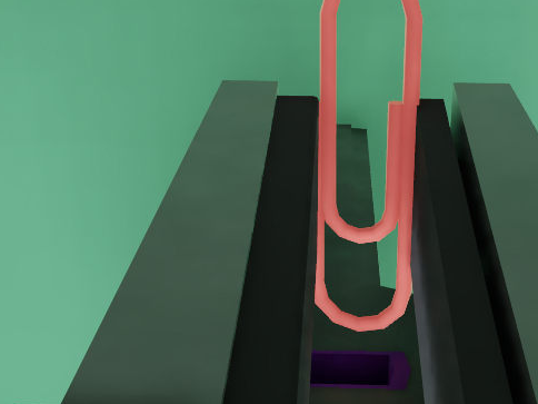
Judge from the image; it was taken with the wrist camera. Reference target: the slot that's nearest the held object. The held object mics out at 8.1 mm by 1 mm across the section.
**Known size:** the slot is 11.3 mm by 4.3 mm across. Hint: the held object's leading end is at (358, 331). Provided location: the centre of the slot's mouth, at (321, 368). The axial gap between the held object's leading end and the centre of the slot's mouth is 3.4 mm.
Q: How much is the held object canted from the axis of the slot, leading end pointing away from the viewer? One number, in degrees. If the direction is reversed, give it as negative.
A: -6
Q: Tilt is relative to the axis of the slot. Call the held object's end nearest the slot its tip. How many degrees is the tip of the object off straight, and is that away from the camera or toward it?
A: 6°, toward the camera
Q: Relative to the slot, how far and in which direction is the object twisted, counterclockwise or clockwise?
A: It's twisted 12° clockwise.
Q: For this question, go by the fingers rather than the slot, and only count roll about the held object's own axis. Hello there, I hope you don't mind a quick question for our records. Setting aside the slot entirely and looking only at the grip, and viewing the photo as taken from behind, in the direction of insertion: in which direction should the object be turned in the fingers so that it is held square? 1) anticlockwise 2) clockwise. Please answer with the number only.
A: 1
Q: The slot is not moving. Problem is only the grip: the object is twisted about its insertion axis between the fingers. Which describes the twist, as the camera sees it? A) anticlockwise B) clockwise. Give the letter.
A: B
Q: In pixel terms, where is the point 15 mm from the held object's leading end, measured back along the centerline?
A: (362, 142)
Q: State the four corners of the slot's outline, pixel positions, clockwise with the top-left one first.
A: (252, 351), (394, 355), (394, 385), (246, 381)
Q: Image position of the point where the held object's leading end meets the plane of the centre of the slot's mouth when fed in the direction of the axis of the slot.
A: (358, 369)
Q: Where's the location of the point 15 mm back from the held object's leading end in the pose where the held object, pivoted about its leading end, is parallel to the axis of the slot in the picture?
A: (360, 149)
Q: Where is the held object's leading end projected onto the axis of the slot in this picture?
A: (321, 330)
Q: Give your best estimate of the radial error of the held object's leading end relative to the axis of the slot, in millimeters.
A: 3
